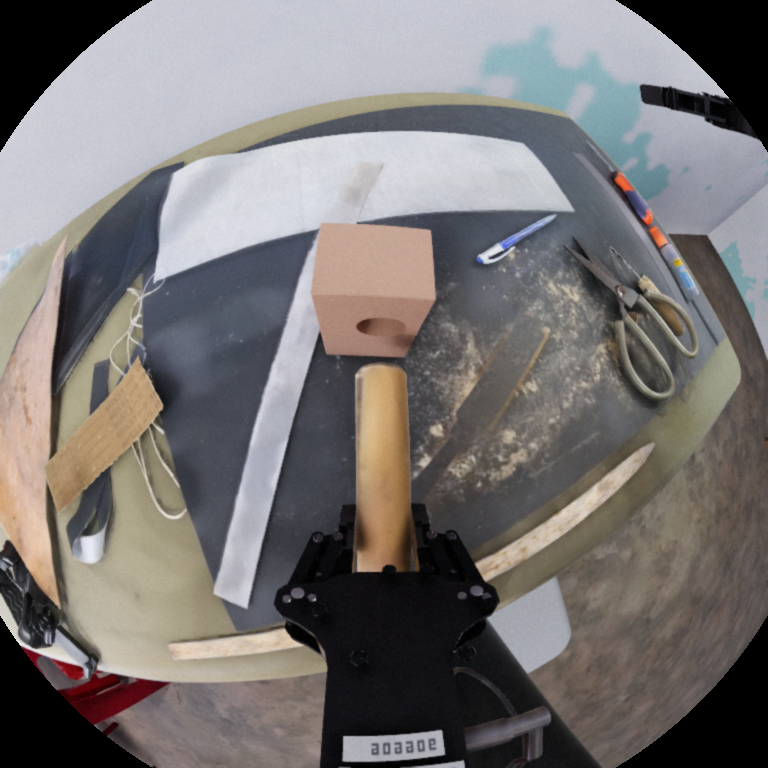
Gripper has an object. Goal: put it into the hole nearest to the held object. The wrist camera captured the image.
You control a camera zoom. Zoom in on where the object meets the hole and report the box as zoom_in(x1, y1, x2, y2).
zoom_in(270, 240, 590, 560)
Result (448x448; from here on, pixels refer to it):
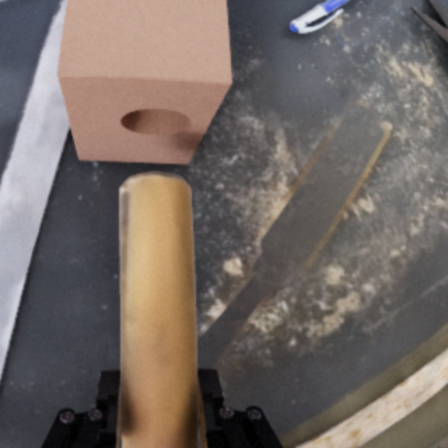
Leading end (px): (155, 181)
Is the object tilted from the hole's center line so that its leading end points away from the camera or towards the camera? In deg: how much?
Away, 7°
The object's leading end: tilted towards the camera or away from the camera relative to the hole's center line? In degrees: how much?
Away, 7°
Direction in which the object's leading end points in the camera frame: [-0.01, -0.94, 0.34]
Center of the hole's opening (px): (156, 122)
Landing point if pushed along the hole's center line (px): (156, 122)
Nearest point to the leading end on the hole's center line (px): (154, 181)
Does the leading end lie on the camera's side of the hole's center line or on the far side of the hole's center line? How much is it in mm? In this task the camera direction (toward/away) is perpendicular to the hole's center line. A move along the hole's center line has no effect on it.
Camera's side, 0.1 mm
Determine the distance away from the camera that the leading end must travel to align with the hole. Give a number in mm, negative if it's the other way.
0.1
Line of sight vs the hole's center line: 67°
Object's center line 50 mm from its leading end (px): (156, 293)
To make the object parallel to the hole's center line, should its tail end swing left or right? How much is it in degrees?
Left, 1°
